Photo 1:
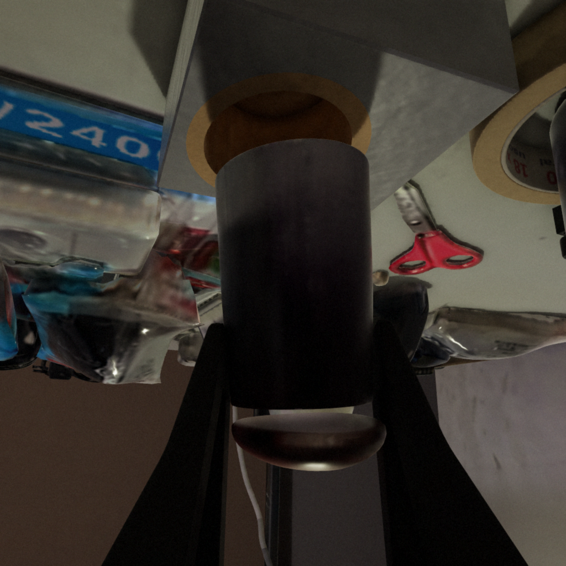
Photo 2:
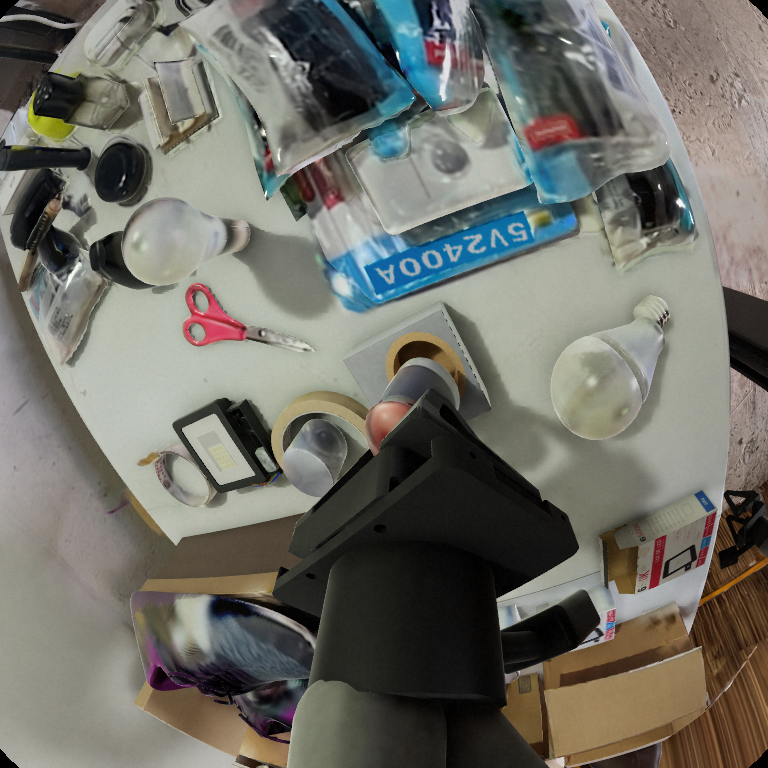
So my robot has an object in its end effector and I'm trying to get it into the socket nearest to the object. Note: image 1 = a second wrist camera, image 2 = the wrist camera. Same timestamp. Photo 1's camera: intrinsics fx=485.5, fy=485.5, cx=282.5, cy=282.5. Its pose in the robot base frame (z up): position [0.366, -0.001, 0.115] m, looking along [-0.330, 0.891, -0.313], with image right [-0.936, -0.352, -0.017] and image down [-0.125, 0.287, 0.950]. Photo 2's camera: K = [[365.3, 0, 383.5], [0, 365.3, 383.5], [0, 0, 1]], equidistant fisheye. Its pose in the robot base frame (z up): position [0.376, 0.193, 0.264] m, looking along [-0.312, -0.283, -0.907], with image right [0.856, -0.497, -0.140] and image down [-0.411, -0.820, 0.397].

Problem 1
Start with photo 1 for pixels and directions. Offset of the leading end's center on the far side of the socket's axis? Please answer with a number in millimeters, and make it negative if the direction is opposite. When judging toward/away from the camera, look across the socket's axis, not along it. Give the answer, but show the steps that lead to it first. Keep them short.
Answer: Photo 1: leading end at (289, 179), socket at (276, 150)
Photo 2: leading end at (427, 392), socket at (425, 375)
Let g be the gap along the axis, d the offset away from photo 1's camera, and s the offset to the right in photo 1
s ≈ 3.9 mm
In photo 1 it looks 7.5 mm out along the axis: 0.83 g + 0.55 d - 0.01 s = 7.5
In photo 2 it looks 11.1 mm out along the axis: 0.38 g - 0.56 d + 0.73 s = 11.1
Solving: g = 13.0 mm, d = -5.9 mm
Answer: -5.9

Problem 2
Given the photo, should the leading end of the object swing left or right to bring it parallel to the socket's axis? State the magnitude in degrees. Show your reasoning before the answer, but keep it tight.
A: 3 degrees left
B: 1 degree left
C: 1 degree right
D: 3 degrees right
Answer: Leading end at (289, 179)
50 mm back along its center line: (298, 367)
If it were straight, that would be at (287, 365)
The difference has a component of 12.0 px right
At about 4.07 px/mm, that's 12.0 / 4.07 = 2.9 mm
Its back end leans asin(2.9 / 50) = 3° that way, so its leading end points left
Answer: D

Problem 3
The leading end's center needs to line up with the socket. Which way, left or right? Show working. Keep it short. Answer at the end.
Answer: Leading end at (289, 179), socket at (276, 150)
Gap along the axis ≈ 12.9 mm
Pushed straight in, it lands at (290, 138)
Its miss has a component of 13.9 px right
Scale that way ≈ 3.52 px/mm
Offset = 13.9 / 3.52 = 3.9 mm
Answer: Left

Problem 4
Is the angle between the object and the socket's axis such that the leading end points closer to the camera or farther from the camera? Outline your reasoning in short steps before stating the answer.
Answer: If it were straight, the object would be seen about 60° from end-on
It's seen about 69° from end-on
Its back end leans 69 - 60 = 9° farther from the camera, so its leading end points closer to the camera
Answer: Closer
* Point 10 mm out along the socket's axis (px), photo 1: (275, 181)
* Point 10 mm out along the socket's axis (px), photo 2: (425, 381)
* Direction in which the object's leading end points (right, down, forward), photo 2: [0.29, -0.34, 0.90]
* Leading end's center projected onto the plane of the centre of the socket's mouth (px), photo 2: (428, 384)

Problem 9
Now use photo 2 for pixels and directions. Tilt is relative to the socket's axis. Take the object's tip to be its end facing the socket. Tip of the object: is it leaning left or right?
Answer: Right.

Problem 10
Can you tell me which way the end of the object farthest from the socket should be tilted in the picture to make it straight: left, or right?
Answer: Right
